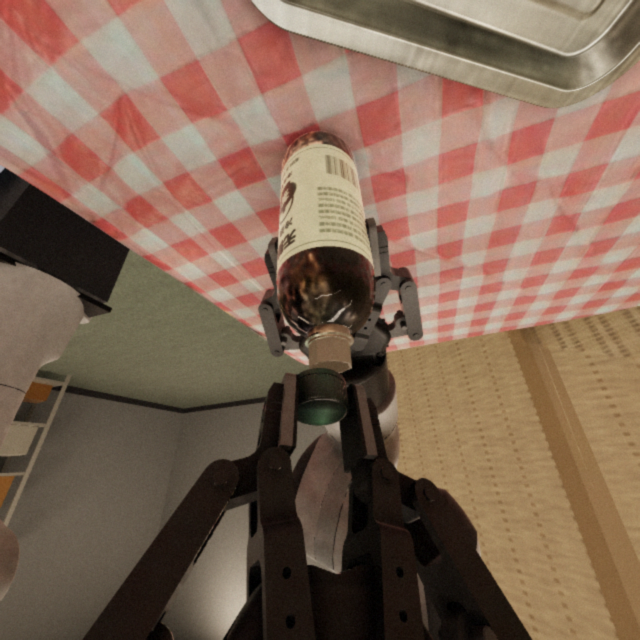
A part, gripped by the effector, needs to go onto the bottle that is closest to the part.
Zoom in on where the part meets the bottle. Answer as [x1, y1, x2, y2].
[250, 330, 370, 450]
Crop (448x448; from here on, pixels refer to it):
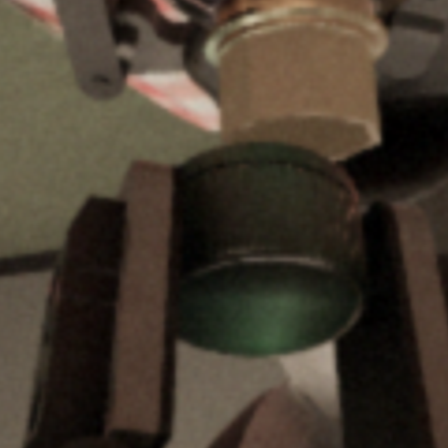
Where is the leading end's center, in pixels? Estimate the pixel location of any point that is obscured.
(256, 202)
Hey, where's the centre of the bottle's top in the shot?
(301, 140)
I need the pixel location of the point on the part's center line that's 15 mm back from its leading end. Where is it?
(259, 295)
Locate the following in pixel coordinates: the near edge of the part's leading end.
(251, 140)
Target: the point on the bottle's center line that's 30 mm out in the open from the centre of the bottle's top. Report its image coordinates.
(314, 353)
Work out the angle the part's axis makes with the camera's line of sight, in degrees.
55.3°
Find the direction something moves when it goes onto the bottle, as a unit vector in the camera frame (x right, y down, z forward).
[-0.04, -0.87, 0.48]
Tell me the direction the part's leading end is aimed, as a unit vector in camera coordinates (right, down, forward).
[-0.03, -0.66, 0.75]
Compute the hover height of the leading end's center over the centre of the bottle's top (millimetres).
8.3 mm
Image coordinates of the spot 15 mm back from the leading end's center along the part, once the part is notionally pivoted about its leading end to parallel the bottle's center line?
(260, 308)
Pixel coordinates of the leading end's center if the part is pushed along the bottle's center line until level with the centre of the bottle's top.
(254, 148)
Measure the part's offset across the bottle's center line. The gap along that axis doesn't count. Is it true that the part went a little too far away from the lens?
Yes
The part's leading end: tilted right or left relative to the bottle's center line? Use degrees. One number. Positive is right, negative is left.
-0.3
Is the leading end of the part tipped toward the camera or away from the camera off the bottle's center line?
away
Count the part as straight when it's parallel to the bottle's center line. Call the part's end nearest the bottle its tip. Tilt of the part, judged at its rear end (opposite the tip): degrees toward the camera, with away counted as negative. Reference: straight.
19.5°
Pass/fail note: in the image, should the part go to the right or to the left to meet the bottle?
To the right
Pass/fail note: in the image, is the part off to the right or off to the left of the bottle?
Off to the left
